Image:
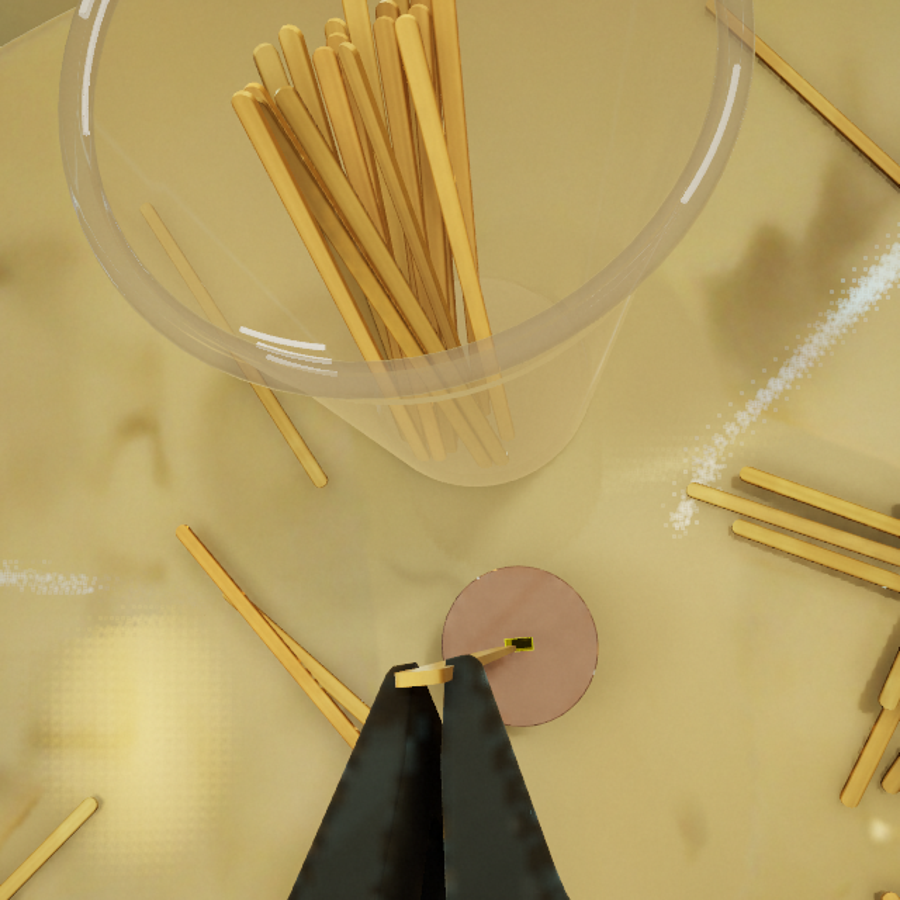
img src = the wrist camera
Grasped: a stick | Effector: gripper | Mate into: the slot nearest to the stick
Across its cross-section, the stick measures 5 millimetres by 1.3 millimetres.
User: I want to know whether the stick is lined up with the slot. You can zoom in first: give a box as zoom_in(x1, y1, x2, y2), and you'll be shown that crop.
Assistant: zoom_in(430, 610, 580, 760)
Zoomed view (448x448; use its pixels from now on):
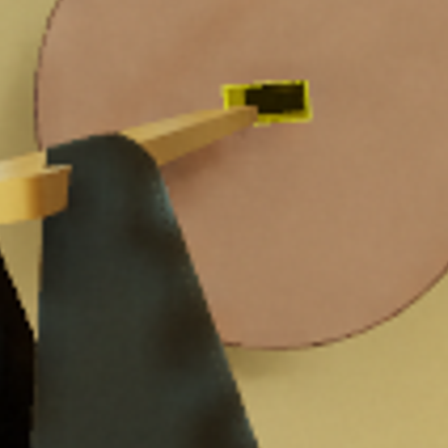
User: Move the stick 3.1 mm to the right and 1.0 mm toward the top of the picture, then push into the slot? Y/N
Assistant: Yes. It's already straight, so go ahead.
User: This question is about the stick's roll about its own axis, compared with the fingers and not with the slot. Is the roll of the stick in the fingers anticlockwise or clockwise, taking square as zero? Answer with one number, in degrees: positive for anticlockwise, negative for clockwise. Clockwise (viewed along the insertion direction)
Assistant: -6.0
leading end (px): (230, 115)
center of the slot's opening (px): (266, 103)
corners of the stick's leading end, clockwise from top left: (202, 110), (255, 104), (257, 120), (204, 125)
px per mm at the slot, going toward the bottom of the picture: 11.9
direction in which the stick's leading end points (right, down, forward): [0.13, 0.22, 0.97]
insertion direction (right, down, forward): [0.12, 0.22, 0.97]
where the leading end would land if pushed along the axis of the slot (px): (230, 114)
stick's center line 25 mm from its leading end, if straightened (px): (213, 122)
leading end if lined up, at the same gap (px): (265, 103)
